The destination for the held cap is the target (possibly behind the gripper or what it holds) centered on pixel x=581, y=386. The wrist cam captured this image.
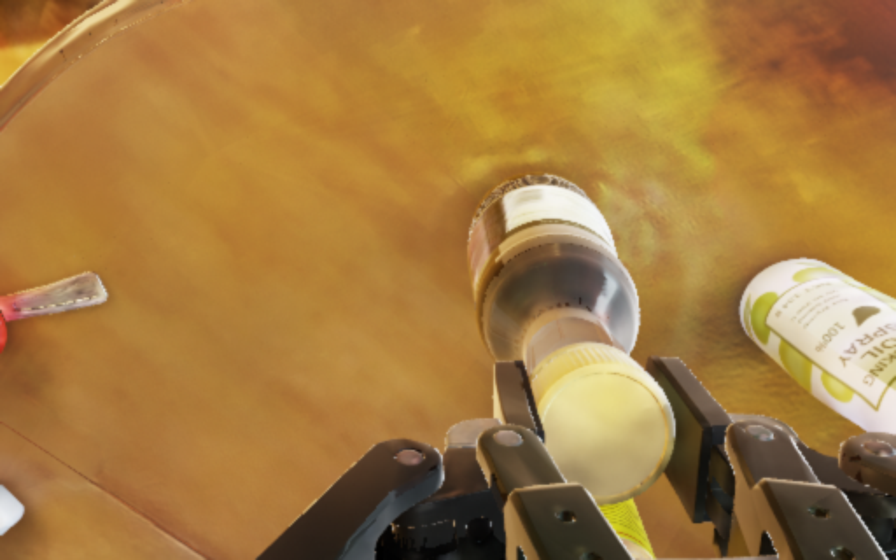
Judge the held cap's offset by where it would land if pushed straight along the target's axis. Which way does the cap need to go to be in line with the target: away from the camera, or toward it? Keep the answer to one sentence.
It needs to go toward the camera.

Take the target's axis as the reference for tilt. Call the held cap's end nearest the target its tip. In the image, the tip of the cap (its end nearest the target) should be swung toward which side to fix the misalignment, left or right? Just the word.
right

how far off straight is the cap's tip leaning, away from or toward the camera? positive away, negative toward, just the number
+7°

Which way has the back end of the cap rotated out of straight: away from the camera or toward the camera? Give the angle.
Toward the camera, 7°
